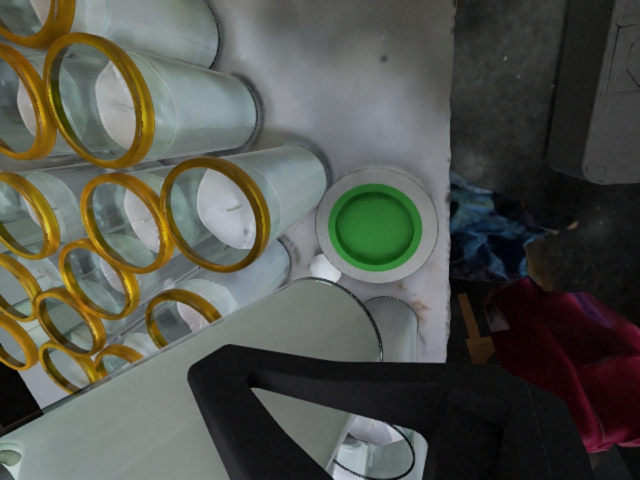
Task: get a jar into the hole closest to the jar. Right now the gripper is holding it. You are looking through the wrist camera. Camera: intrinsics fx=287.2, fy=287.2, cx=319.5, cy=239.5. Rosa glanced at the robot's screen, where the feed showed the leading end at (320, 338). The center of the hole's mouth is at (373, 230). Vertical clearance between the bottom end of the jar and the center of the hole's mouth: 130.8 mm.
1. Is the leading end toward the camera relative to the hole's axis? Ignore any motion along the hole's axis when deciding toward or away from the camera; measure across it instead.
No

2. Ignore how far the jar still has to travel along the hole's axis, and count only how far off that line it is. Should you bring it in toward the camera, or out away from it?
In toward the camera

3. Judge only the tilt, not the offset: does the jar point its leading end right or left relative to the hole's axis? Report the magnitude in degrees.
Right, 15°

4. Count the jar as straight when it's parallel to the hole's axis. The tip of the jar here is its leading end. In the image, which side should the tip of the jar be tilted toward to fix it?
Left

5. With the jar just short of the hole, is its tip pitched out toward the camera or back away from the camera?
Back away from the camera

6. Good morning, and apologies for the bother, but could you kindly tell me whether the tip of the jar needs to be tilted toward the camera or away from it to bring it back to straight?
Toward
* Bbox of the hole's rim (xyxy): [335, 191, 413, 265]
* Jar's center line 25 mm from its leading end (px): (295, 362)
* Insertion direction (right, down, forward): [0.28, -0.36, 0.89]
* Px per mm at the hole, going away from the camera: 1.0
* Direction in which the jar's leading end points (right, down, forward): [0.48, -0.16, 0.86]
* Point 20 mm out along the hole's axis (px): (370, 237)
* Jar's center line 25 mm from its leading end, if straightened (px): (306, 373)
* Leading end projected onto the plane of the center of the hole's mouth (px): (358, 247)
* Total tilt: 16°
